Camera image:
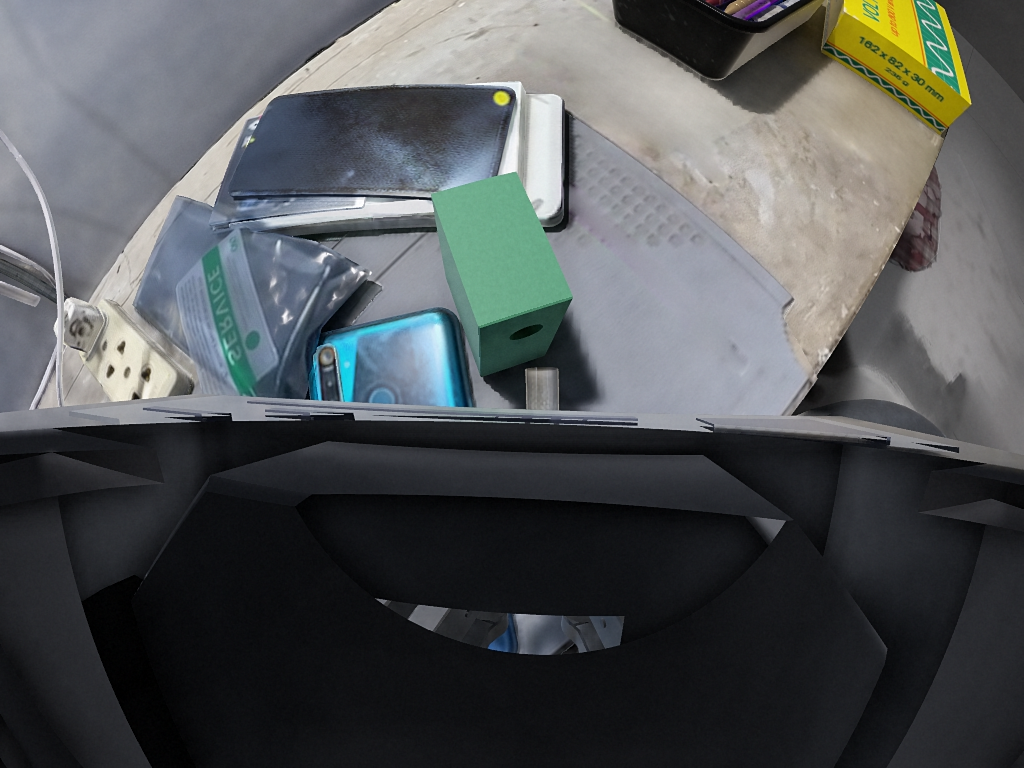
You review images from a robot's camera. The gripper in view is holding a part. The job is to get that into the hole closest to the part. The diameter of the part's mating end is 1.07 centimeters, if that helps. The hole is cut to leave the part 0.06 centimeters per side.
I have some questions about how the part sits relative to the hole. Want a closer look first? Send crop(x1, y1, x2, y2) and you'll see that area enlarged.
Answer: crop(470, 300, 600, 430)
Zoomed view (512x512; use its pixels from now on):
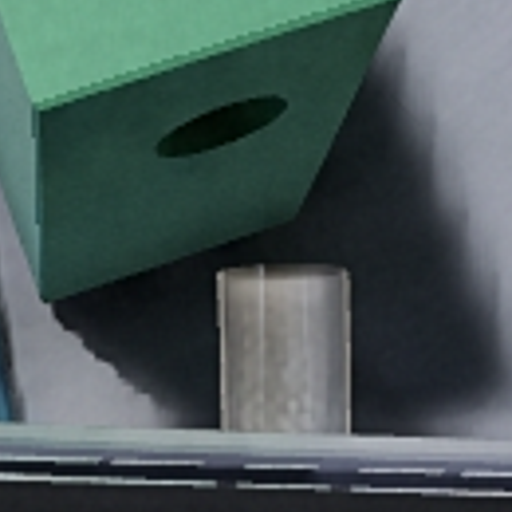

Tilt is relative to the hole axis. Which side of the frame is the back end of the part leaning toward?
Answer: Left

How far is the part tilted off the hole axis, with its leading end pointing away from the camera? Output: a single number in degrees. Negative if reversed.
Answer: -3.3

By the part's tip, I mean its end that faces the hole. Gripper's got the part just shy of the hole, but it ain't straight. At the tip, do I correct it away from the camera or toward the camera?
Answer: Away

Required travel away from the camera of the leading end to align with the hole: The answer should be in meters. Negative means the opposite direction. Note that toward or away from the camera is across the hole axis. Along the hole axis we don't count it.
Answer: -0.0004
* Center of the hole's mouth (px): [221, 127]
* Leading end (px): [283, 272]
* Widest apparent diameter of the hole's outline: 143 px
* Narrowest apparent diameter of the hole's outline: 37 px
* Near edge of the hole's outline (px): [214, 109]
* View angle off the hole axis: 74.8°
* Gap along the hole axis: 0.0134 m
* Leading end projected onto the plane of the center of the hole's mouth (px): [226, 126]
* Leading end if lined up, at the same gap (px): [277, 273]
